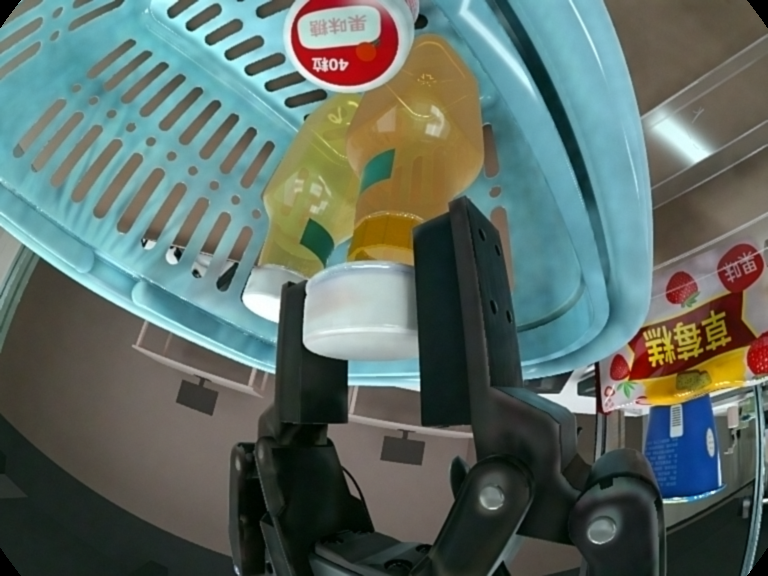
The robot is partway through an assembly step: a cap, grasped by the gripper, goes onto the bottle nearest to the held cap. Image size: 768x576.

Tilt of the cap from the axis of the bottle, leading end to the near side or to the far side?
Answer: near side
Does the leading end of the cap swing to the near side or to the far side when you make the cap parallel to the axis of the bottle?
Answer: far side
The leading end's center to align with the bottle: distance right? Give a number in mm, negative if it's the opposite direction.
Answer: 4
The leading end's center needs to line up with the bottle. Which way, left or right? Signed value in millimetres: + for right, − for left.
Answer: 4
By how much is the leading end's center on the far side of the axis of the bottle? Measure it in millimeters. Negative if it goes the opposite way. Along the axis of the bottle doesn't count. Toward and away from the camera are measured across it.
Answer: -15
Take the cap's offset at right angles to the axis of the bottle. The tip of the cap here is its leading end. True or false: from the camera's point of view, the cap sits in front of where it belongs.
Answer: True
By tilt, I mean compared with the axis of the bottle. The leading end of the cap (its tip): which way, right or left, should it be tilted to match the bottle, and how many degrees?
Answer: Right, 10°
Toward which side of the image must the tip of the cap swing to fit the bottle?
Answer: Right
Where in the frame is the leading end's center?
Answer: (373,291)
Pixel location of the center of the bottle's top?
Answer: (391,272)
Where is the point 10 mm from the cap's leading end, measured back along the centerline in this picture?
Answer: (373,325)
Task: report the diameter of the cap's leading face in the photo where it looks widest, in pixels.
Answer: 136
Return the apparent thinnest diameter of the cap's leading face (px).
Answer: 54
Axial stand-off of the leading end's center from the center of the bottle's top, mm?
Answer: 16 mm
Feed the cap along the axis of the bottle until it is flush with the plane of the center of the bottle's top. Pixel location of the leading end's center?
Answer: (383,246)
